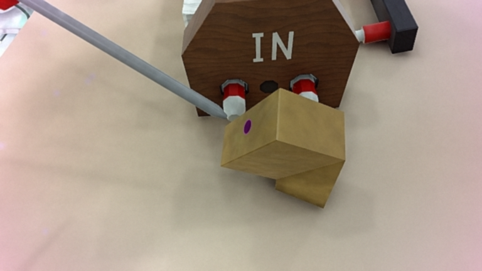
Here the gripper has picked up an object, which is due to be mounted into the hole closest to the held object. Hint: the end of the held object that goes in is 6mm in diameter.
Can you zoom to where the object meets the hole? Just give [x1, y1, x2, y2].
[150, 40, 270, 160]
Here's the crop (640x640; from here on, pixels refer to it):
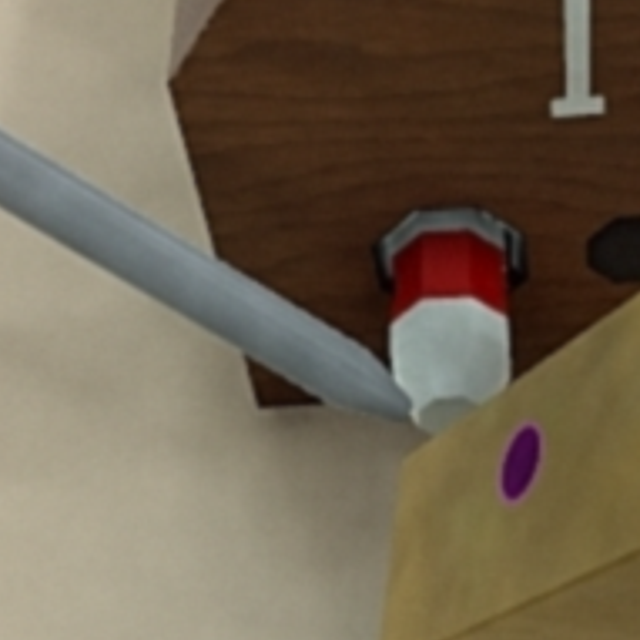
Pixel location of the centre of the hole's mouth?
x=520, y=462
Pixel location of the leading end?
x=408, y=412
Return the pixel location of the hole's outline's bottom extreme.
x=509, y=499
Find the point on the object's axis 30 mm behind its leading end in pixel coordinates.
x=117, y=238
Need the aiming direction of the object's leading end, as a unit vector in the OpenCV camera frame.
[0.85, 0.50, 0.19]
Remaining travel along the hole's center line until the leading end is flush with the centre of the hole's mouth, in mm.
9 mm
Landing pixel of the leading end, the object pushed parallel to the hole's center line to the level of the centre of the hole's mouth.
x=493, y=439
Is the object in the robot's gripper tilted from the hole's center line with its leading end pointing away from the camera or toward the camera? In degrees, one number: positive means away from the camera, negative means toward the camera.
-14
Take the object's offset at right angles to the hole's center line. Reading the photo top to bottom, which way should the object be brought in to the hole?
Toward the bottom
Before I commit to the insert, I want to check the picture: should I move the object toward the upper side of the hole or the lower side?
Move it toward the lower side in the picture.
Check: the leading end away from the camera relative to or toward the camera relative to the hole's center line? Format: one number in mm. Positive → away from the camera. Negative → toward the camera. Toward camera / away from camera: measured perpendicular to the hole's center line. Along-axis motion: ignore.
+7
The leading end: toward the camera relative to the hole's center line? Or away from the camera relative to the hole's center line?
Away
